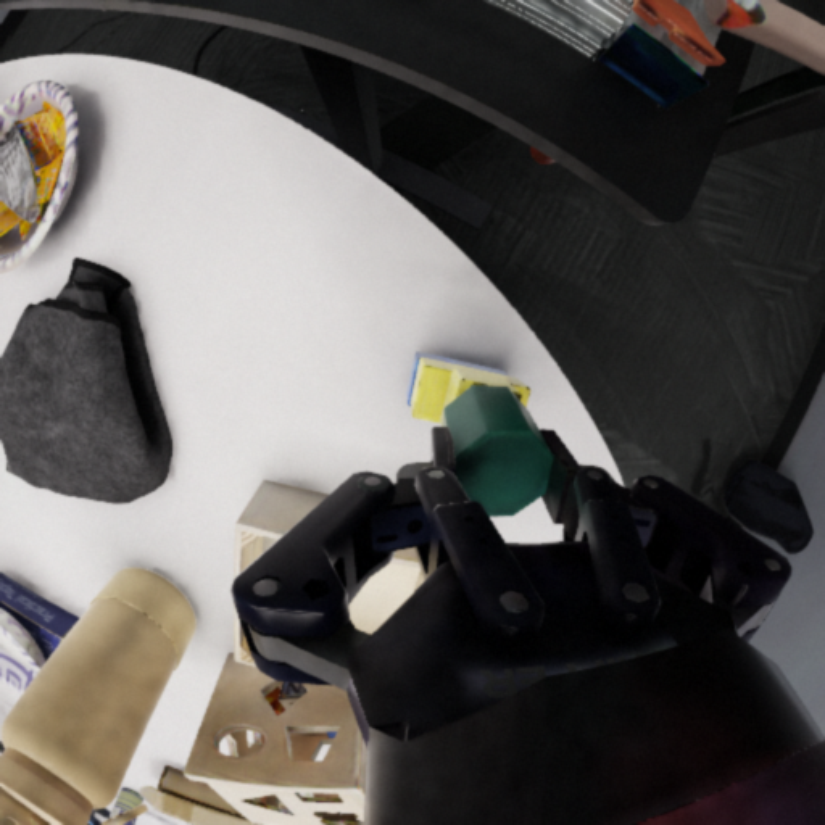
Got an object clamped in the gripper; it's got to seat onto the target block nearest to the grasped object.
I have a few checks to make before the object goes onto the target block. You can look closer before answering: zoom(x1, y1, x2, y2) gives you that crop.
zoom(400, 340, 570, 510)
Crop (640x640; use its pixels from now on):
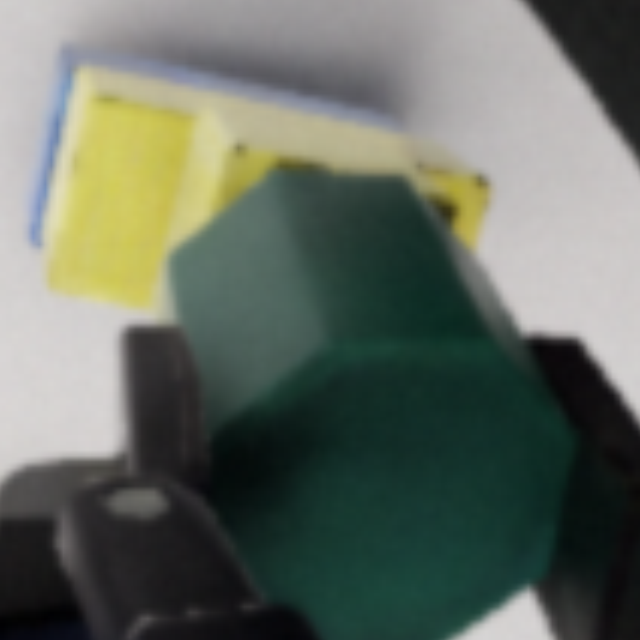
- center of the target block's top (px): [316, 287]
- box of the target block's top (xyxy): [165, 142, 465, 422]
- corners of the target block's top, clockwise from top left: [228, 142], [465, 199], [395, 422], [165, 374]
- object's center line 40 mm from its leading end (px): [381, 513]
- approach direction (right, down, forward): [-0.04, -0.28, 0.96]
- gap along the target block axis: 11.0 mm
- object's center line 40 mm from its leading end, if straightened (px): [399, 449]
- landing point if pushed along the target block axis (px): [300, 290]

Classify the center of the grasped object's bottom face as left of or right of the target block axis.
left

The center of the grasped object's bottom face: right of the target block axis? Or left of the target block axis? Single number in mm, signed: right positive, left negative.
-2.0

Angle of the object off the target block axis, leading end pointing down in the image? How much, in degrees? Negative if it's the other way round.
-10

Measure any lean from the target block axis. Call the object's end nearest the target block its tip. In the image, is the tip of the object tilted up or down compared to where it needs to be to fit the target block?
up

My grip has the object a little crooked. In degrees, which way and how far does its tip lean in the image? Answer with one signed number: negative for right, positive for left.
-2°

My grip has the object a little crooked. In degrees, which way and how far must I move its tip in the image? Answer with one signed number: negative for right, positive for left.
2°
